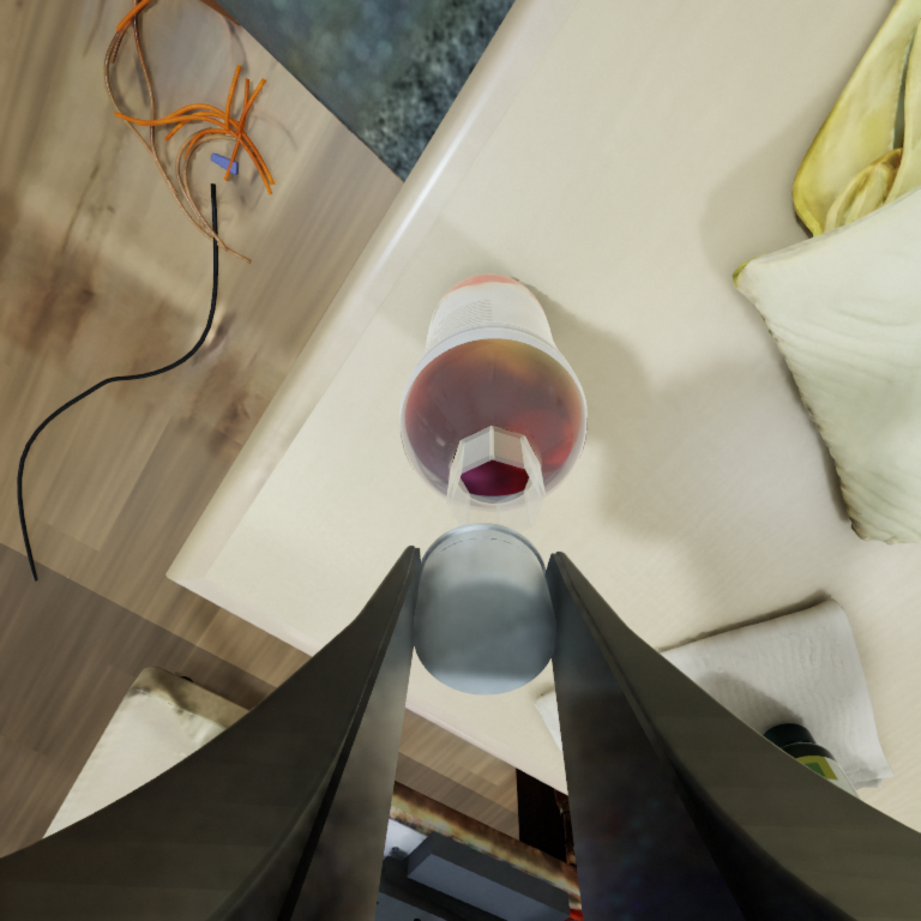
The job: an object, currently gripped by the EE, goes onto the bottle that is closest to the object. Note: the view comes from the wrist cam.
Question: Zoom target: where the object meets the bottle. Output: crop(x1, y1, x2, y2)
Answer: crop(230, 390, 590, 750)
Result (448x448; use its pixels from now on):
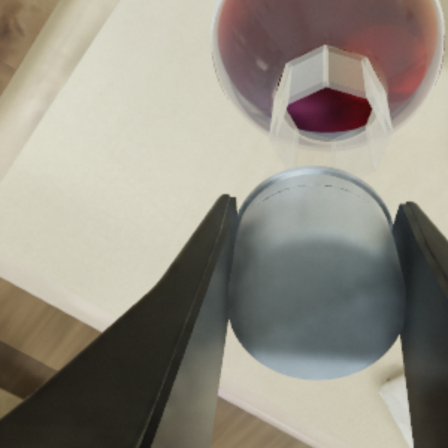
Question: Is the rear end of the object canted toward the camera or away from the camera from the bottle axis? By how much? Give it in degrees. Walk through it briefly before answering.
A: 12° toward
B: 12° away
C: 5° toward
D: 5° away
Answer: If it were straight, the object would be seen about 36° from end-on
It's seen about 31° from end-on
Its rear end leans 36 - 31 = 5° toward the camera, so its leading end points away from the camera
Answer: C
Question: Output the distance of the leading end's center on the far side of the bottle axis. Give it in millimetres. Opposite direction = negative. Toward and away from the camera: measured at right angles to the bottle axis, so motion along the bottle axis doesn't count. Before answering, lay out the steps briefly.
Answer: Leading end at [313, 237], bottle at [330, 136]
Gap along the axis ≈ 16.0 mm
Pushed straight on, it lands at [314, 193]
Its miss has a component of 56.7 px away from the camera
Scale that way ≈ 4.03 px/mm
Offset = 56.7 / 4.03 = 14.1 mm
Answer: 14.1
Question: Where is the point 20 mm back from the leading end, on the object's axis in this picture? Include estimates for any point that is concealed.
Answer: [314, 298]
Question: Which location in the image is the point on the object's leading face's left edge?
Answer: [233, 238]
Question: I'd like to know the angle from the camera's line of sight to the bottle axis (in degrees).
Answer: 29°
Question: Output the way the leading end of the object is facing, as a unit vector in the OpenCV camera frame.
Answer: [0.02, -0.33, 0.94]
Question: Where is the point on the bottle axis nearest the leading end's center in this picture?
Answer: [331, 176]
